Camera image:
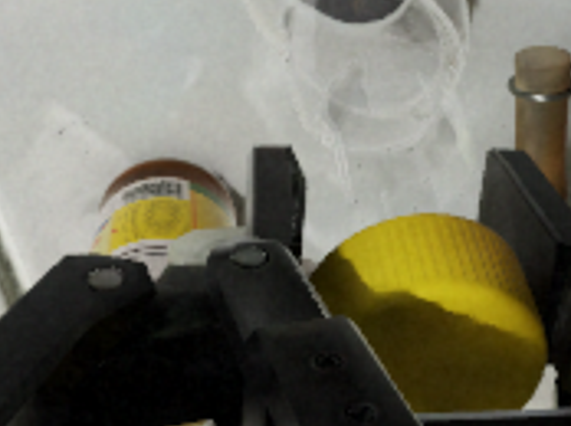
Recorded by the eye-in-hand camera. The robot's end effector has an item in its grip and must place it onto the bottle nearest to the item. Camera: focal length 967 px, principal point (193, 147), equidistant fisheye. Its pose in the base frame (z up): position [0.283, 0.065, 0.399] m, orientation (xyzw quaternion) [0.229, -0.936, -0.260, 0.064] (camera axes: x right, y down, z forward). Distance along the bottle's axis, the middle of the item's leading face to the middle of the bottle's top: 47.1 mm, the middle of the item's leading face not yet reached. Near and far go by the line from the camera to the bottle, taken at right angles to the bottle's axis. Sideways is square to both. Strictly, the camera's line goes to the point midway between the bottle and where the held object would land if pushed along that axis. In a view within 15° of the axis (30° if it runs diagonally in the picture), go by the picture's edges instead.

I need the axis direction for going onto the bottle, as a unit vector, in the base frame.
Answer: [0.00, 0.00, -1.00]
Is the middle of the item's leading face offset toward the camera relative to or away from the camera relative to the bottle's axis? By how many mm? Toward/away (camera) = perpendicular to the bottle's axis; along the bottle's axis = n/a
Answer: 7.5 mm toward
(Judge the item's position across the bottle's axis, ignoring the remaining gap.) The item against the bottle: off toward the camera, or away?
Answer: toward the camera
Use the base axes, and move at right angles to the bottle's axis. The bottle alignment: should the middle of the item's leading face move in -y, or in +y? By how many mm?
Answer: 0.1 mm -y
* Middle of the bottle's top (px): (410, 165)
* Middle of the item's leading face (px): (413, 305)
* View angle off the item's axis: 42 degrees
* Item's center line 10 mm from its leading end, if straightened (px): (425, 350)
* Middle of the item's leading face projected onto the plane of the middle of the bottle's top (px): (367, 146)
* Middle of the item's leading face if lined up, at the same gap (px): (464, 326)
